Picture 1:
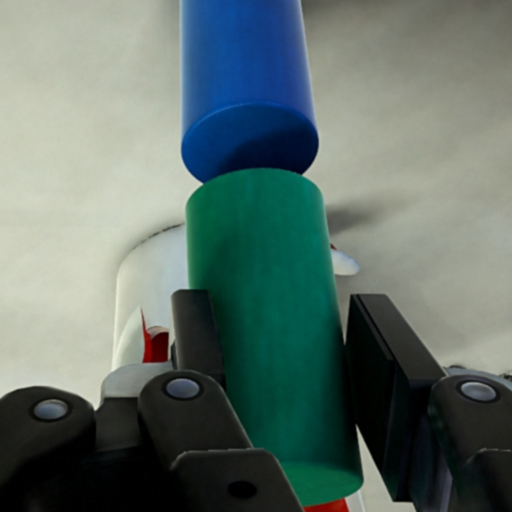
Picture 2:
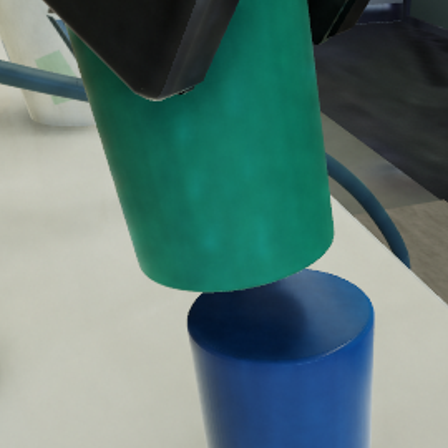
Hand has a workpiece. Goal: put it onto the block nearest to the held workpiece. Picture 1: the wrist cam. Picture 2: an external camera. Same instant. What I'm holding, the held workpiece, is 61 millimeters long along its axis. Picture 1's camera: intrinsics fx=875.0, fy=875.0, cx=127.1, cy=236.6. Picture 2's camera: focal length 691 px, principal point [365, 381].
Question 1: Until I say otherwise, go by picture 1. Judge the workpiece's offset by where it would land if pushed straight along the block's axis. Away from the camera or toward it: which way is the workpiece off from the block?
away

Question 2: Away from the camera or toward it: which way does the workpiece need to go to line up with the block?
toward

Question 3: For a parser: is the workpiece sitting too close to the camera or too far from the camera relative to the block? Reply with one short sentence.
It is too far from the camera.

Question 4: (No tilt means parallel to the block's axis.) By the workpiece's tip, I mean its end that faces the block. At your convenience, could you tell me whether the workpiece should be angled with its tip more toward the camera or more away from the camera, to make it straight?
Away
